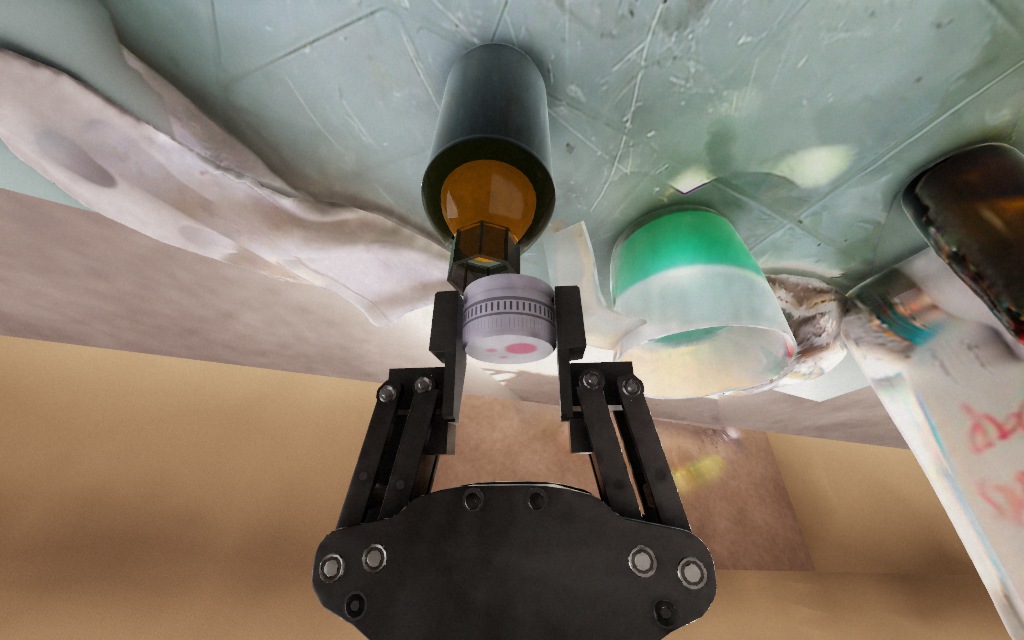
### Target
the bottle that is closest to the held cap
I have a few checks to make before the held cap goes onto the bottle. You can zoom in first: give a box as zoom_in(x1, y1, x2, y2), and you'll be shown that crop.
zoom_in(420, 250, 600, 430)
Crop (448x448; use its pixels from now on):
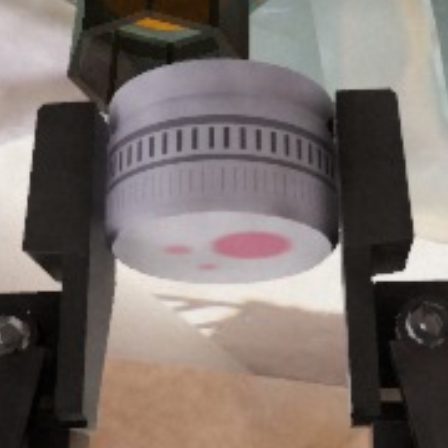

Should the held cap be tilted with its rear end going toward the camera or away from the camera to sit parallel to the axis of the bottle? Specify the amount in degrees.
toward, 10°

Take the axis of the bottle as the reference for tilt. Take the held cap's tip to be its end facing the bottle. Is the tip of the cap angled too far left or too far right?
Too far left

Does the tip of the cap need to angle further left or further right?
Further right

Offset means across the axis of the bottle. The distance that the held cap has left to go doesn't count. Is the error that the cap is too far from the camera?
Yes

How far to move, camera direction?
1.7 mm toward the camera.

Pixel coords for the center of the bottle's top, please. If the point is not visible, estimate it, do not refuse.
(158, 74)

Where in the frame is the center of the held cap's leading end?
(221, 116)

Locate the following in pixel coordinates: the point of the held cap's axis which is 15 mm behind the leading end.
(221, 225)

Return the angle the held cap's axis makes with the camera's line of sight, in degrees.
63°

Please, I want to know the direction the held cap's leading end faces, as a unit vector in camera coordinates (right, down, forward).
[0.00, -0.91, 0.40]

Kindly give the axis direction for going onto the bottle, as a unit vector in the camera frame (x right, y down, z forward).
[0.01, -0.83, 0.55]

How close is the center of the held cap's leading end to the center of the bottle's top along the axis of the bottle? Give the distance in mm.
5.0 mm

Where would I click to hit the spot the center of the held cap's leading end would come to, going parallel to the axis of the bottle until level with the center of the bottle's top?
(222, 86)

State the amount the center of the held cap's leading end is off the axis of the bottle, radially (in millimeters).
8.6 mm
